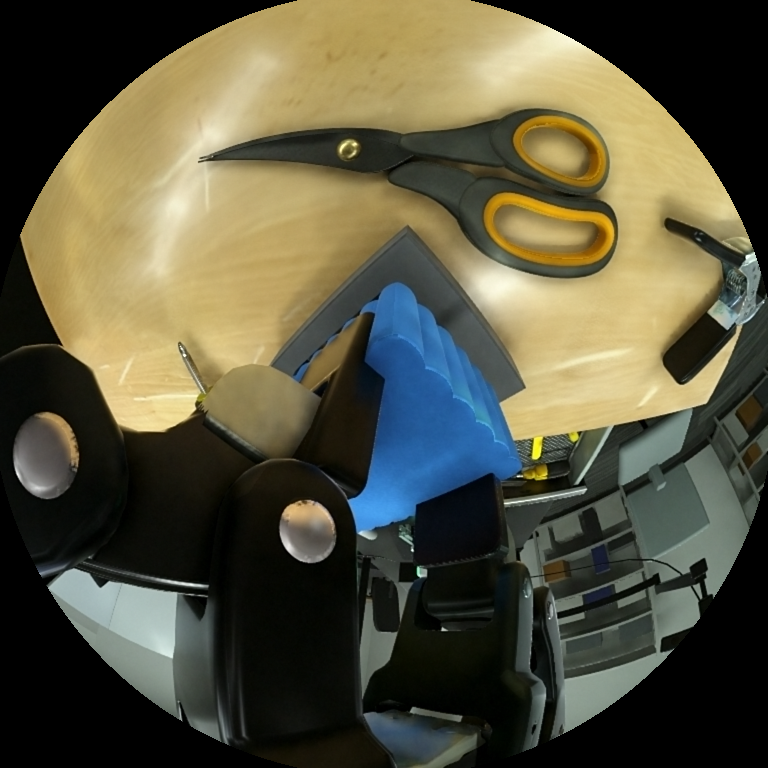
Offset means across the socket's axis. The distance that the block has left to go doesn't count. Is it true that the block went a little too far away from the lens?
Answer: No
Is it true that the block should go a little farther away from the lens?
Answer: Yes
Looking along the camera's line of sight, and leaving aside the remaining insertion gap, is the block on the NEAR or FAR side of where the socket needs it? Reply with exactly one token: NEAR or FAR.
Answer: NEAR
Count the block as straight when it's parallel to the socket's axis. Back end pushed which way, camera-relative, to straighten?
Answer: Away from the camera.
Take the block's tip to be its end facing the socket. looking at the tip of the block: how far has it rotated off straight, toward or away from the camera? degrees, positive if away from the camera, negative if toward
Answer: +2.5°
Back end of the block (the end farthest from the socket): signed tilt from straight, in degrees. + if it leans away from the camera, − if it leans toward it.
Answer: -2.5°
